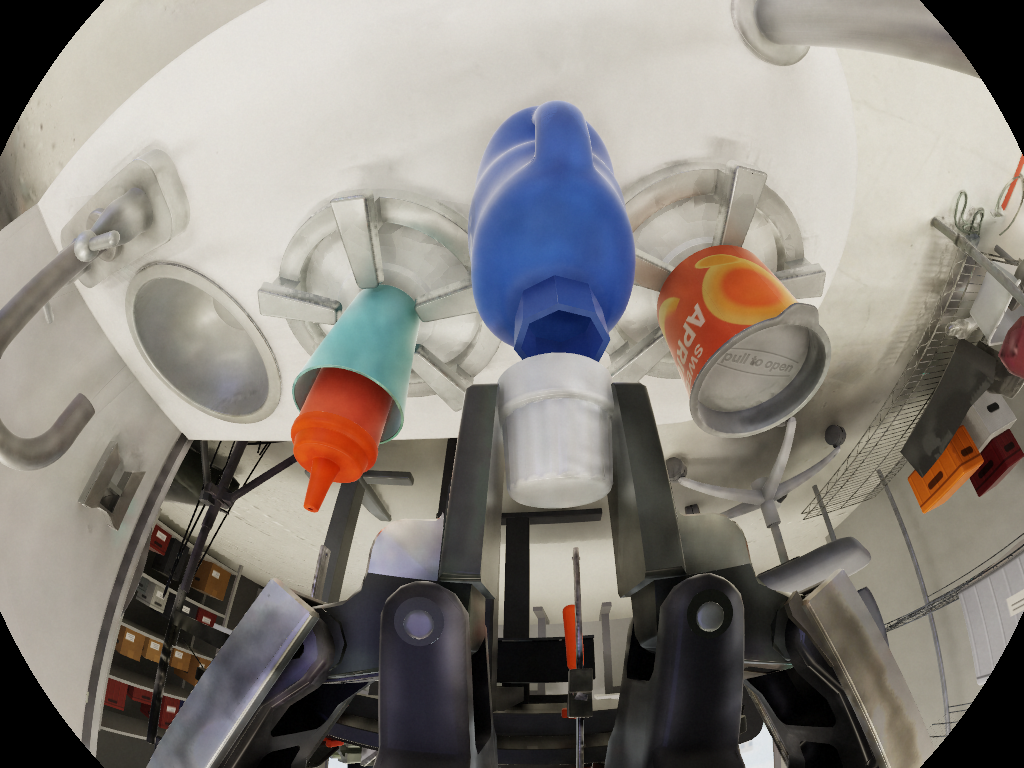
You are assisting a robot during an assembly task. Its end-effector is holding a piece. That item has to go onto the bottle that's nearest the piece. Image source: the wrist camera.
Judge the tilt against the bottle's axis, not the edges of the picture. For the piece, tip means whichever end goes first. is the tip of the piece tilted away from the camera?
no
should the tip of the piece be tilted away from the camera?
yes
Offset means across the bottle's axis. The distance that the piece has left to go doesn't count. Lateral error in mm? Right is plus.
-2.5 mm
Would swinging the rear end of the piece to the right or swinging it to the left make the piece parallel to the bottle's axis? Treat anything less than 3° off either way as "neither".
neither
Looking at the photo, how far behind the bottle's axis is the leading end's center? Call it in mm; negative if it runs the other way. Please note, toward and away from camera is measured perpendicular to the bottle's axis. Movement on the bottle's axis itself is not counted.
+8.6
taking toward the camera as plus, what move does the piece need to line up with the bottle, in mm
+8.6 mm
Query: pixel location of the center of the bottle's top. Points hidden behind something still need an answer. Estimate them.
(562, 344)
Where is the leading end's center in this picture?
(554, 388)
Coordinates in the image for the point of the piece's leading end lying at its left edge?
(496, 392)
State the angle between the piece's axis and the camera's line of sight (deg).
56°
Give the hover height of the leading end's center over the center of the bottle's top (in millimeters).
3.6 mm
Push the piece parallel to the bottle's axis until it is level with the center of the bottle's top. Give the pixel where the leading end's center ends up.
(553, 376)
